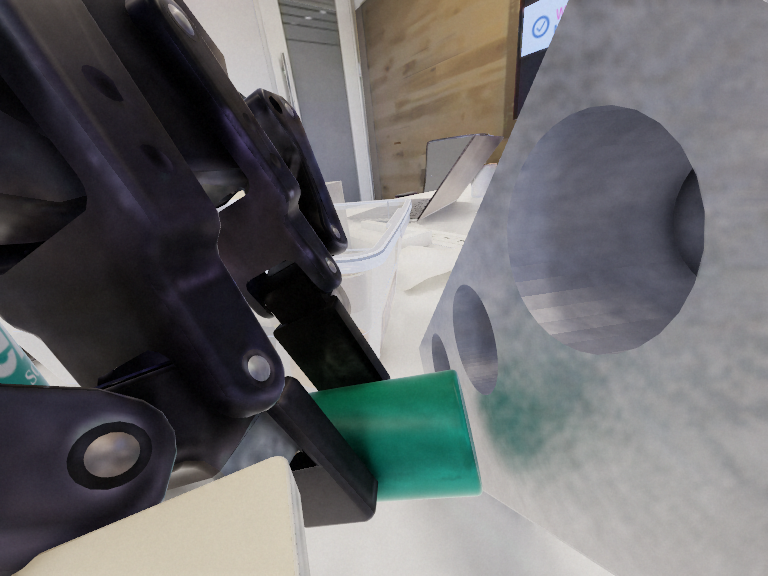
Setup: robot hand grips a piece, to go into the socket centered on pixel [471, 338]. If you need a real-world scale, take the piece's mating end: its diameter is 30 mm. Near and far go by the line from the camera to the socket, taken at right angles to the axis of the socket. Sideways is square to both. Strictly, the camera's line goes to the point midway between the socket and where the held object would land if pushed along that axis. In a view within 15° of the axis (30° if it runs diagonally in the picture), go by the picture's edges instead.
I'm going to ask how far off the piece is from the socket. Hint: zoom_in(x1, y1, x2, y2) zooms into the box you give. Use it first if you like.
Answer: zoom_in(240, 166, 650, 576)
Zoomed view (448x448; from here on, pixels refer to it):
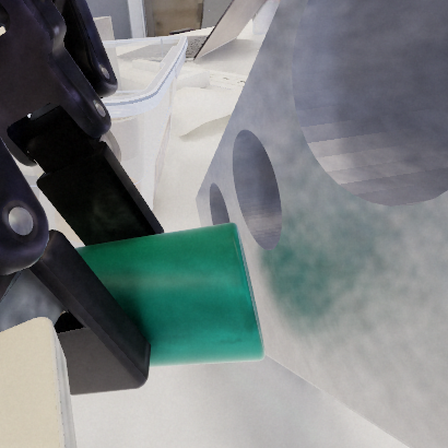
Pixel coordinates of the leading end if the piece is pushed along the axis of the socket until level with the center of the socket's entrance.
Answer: (275,279)
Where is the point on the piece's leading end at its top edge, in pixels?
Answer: (236,221)
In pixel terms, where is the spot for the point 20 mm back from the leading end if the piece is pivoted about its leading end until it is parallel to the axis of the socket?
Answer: (169,298)
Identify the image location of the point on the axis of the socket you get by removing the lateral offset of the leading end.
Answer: (229,191)
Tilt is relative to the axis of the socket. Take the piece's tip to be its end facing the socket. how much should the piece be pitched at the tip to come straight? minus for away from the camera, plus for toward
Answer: -17°
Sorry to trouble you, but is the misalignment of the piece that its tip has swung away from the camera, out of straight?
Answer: No
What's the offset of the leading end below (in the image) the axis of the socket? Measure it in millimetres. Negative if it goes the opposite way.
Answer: 23
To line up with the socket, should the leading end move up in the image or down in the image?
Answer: Up
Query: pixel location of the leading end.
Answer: (250,284)
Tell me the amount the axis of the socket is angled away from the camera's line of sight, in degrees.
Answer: 71
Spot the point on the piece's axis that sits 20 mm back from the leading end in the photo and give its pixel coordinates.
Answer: (171,293)
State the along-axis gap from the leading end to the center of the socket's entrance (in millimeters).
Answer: 6
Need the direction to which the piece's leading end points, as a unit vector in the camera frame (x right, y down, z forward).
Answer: [0.95, -0.22, -0.21]
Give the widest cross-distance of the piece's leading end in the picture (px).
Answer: 141
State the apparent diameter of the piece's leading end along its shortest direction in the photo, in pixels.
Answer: 4
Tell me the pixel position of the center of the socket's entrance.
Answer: (252,187)
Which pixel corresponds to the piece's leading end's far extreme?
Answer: (250,276)
